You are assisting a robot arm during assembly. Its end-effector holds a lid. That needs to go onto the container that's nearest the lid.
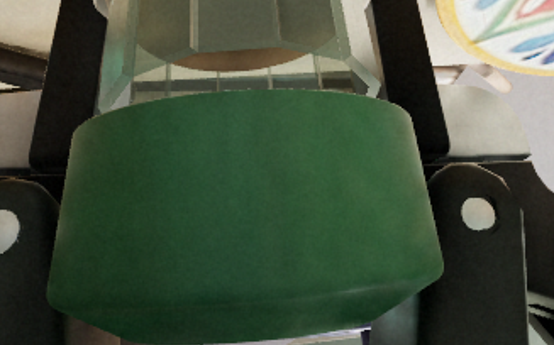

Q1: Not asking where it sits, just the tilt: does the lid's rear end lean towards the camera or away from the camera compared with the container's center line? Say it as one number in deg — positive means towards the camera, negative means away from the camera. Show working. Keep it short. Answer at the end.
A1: Leading end at [246, 135]
10 mm back along its center line: [249, 225]
If it were straight, that would be at [251, 223]
The difference has a component of 2.9 px away from the camera
At about 1.98 px/mm, that's 2.9 / 1.98 = 1.5 mm
Its rear end leans asin(1.5 / 10) = 9° that way, so its leading end points towards the camera
Answer: -9
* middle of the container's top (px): [243, 110]
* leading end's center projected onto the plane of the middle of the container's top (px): [244, 110]
